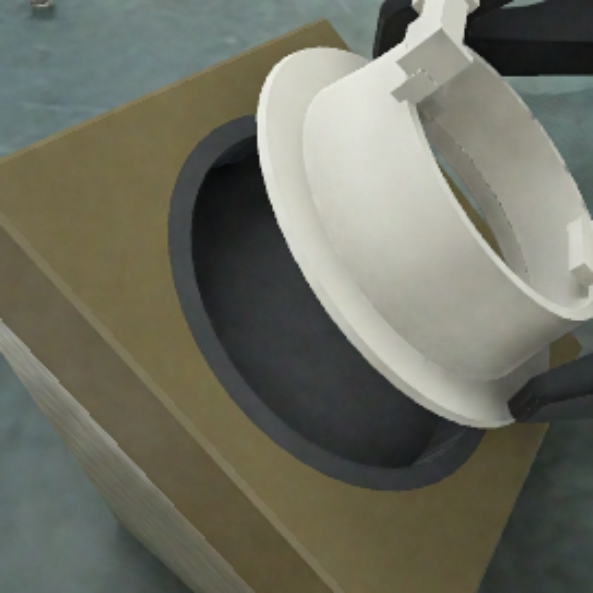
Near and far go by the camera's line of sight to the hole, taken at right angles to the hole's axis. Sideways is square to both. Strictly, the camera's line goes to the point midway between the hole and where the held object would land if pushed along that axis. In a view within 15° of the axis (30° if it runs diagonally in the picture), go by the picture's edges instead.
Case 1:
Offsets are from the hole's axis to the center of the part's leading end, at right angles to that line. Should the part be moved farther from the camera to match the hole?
Yes
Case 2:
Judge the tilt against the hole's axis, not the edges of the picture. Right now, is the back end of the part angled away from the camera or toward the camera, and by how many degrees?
Away from the camera, 7 degrees
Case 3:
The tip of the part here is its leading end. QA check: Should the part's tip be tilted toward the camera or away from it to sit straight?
The tip should be tilted 7° away from the camera.
